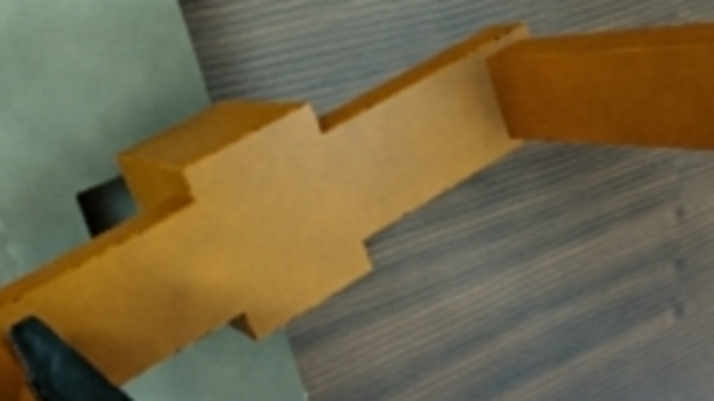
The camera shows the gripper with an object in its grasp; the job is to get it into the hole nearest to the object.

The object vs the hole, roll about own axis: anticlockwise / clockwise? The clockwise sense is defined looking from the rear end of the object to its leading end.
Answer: anticlockwise
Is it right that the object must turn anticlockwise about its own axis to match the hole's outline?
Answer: no
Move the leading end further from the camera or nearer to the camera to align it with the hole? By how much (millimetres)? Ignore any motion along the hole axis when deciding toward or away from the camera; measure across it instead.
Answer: nearer, 4.6 mm
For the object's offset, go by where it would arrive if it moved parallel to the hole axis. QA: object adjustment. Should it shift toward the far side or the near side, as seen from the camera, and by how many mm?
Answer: Near side, 4.6 mm
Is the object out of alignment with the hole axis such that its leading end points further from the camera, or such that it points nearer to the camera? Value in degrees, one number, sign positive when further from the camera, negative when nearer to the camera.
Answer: 1.0
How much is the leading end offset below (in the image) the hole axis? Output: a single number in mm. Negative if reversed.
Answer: -9.5
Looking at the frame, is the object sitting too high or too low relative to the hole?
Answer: Too high
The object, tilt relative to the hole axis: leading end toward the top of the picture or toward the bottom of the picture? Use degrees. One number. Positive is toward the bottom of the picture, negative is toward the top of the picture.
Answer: -4.0
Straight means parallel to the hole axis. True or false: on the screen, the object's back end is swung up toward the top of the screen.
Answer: False
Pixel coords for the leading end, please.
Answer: (200, 199)
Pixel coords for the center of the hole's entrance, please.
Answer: (163, 247)
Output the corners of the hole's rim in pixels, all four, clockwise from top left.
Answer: (74, 194), (193, 147), (243, 296), (132, 349)
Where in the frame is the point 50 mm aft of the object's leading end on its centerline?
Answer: (360, 244)
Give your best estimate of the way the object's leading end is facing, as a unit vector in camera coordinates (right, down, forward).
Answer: [-0.40, -0.13, 0.91]
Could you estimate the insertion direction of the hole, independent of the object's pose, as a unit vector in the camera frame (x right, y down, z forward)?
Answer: [-0.43, -0.07, 0.90]
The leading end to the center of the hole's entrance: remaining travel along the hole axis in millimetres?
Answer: 1.9 mm
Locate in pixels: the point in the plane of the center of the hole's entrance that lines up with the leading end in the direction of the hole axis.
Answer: (196, 198)
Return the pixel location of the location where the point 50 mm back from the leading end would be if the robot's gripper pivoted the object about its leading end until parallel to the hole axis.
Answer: (371, 217)
